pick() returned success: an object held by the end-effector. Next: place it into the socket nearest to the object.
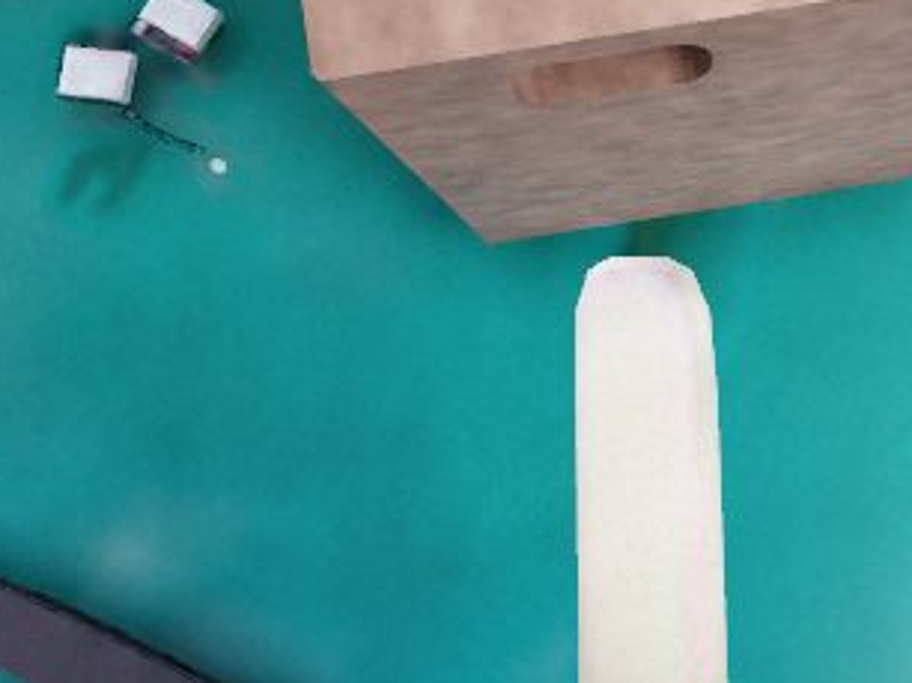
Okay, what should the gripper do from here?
Swing the object's back end 8° right, pivoting on its leading end. Then push it straight in.
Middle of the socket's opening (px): [611, 76]
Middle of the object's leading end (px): [640, 257]
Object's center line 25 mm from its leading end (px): [646, 600]
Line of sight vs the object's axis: 83°
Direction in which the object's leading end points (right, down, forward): [-0.02, -1.00, 0.07]
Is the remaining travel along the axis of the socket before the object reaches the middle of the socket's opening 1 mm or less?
No
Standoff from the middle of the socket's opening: 0.0137 m
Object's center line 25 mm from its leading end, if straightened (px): [692, 597]
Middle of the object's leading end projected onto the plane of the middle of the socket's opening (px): [612, 77]
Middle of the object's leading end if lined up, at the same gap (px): [639, 257]
